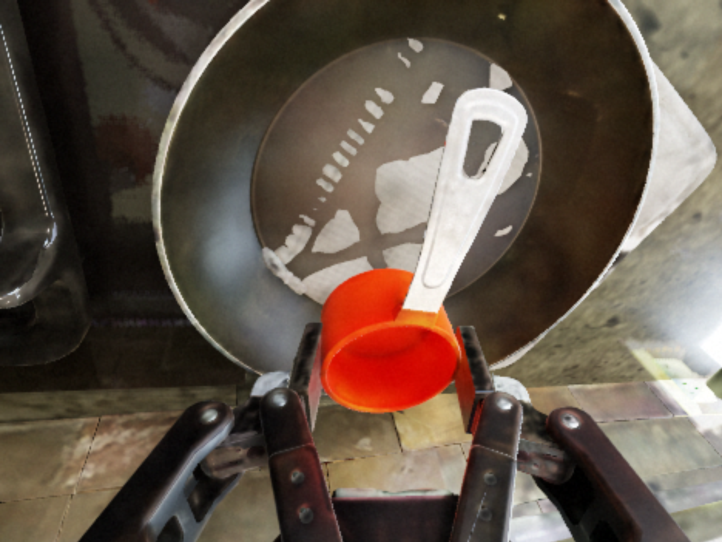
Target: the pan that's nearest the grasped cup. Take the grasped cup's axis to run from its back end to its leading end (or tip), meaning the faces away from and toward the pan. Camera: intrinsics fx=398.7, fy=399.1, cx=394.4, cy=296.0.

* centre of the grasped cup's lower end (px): x=381, y=313
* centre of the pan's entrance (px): x=429, y=251
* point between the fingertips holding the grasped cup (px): x=389, y=337
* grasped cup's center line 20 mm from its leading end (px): x=387, y=348
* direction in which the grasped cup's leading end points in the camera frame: [-0.16, -0.66, 0.74]
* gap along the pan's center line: 7.3 mm
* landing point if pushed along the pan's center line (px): x=377, y=302
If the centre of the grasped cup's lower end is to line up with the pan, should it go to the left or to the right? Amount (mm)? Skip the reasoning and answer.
29.1 mm right
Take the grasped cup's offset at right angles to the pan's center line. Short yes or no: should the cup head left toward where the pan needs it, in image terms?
No
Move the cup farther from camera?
No
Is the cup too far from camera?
Yes
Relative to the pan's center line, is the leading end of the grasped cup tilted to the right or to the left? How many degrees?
5° right
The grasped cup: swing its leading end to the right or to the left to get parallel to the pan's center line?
left
